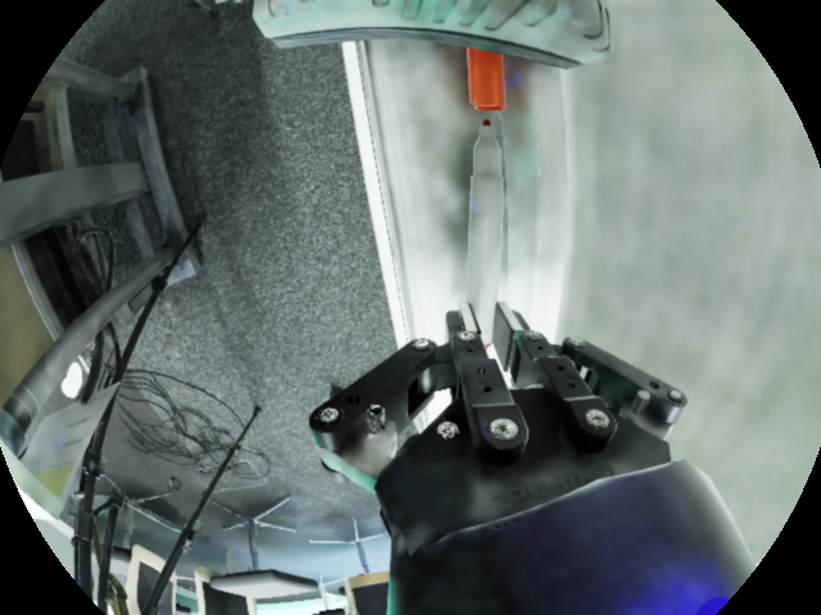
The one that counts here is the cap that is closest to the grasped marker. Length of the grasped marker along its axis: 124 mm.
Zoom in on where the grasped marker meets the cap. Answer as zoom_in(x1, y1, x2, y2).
zoom_in(440, 70, 570, 200)
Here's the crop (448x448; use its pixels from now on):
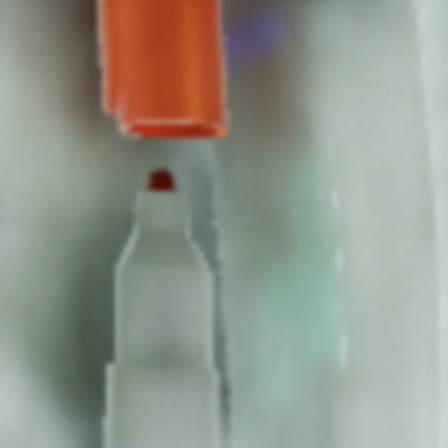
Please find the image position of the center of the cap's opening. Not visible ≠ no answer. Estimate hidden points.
(173, 130)
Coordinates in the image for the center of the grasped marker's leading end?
(161, 170)
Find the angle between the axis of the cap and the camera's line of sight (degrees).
79.8°
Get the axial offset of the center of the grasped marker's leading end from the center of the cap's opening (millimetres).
7 mm
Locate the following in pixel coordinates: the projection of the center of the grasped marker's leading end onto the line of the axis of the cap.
(174, 173)
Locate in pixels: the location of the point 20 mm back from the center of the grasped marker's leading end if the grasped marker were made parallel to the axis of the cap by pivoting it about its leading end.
(163, 302)
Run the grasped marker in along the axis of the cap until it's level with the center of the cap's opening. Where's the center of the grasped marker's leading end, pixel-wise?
(159, 126)
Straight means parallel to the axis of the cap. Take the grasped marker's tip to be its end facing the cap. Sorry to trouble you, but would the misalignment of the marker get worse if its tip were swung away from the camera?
Yes
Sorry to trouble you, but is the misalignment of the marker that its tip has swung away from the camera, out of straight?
Yes
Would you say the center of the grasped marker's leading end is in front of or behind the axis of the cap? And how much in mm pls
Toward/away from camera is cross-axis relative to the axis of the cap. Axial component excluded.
Hard to tell from this view: somewhere between 14 mm in front and 3 mm behind. A closer look or another angle would help.
